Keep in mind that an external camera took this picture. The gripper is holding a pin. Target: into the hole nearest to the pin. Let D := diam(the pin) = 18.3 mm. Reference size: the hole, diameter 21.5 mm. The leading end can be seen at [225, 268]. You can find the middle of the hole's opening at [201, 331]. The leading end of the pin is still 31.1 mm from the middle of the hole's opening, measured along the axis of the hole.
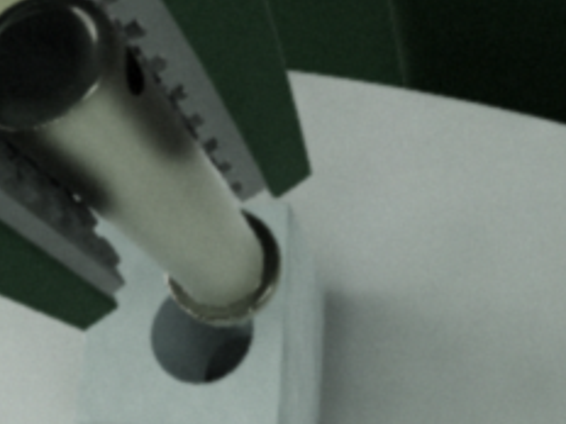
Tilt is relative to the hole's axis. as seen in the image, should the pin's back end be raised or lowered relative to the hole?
it should be raised.
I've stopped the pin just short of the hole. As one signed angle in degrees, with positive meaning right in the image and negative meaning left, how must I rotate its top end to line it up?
-2°
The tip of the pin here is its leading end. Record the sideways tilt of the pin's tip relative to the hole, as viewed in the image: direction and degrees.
Left, 2°
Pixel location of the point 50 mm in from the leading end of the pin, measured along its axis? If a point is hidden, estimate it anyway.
[103, 128]
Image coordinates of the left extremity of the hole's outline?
[150, 340]
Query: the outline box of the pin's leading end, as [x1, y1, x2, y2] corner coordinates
[169, 213, 283, 326]
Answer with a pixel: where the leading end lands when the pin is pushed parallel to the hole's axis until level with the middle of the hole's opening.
[268, 329]
